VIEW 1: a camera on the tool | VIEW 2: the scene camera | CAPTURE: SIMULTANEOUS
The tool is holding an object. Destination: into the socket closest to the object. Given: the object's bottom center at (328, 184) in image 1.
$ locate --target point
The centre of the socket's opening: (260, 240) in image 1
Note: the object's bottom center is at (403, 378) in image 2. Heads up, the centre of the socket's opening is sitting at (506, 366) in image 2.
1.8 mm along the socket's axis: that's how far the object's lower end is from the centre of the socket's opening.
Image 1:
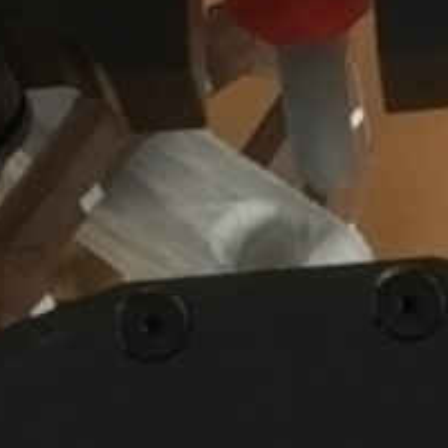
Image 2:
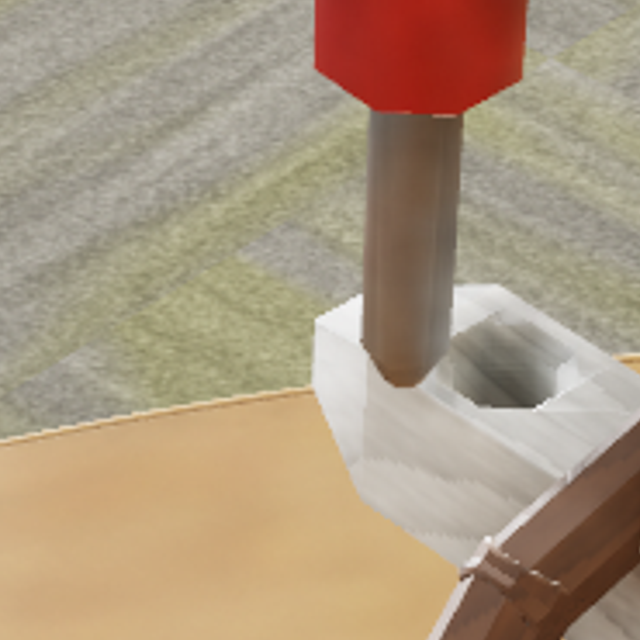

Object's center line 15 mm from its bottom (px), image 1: (314, 82)
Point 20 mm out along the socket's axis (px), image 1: (235, 120)
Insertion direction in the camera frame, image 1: [0.07, 0.58, 0.81]
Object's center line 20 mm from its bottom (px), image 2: (414, 143)
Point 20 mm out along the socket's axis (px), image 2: (523, 121)
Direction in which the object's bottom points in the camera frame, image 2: [-0.08, 0.73, 0.68]
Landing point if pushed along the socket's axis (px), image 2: (402, 400)
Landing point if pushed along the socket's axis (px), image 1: (329, 194)
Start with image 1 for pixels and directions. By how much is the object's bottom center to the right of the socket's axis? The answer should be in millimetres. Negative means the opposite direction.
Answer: 7.3
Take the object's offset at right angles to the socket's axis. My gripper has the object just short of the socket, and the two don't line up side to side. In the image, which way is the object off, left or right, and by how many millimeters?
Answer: Right, 7.3 mm
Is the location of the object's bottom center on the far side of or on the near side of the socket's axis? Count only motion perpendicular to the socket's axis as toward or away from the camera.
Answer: Far side
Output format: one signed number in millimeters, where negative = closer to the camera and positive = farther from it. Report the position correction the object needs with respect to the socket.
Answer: -3.8
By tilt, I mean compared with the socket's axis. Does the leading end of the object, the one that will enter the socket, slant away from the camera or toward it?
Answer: toward
